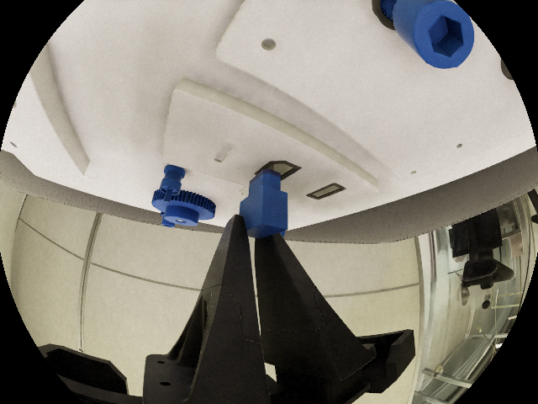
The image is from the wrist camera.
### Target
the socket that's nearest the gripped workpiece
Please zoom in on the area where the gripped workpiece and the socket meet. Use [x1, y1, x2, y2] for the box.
[200, 100, 340, 240]
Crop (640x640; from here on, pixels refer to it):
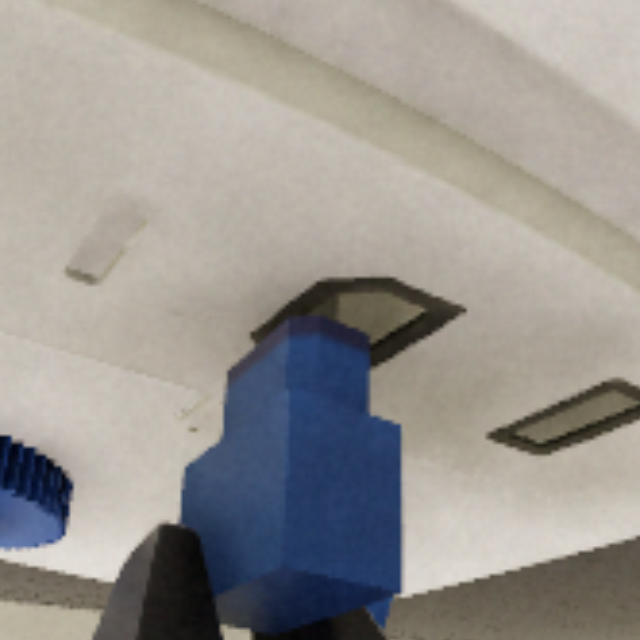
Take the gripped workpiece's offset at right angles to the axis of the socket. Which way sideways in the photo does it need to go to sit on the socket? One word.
right
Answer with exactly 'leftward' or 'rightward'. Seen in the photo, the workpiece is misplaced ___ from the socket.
leftward
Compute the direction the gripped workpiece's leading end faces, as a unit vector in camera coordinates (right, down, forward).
[0.03, -0.91, 0.40]
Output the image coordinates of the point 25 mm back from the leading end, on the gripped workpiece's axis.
(279, 596)
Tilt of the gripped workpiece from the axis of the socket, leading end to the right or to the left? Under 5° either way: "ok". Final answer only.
ok
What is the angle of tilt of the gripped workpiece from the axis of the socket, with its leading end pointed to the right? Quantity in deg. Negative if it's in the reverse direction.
-2
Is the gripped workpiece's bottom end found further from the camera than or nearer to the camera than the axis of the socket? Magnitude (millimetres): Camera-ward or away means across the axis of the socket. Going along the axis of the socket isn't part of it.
nearer, 3 mm
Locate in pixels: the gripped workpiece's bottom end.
(289, 357)
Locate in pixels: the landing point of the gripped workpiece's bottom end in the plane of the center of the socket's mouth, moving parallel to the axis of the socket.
(293, 316)
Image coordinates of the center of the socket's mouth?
(344, 331)
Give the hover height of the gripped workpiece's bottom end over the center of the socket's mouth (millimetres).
5 mm
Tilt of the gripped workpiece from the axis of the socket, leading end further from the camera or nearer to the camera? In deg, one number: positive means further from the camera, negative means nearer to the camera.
3
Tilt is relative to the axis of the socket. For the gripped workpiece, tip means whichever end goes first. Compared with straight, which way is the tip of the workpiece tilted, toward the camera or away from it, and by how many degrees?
Away from the camera, 3°
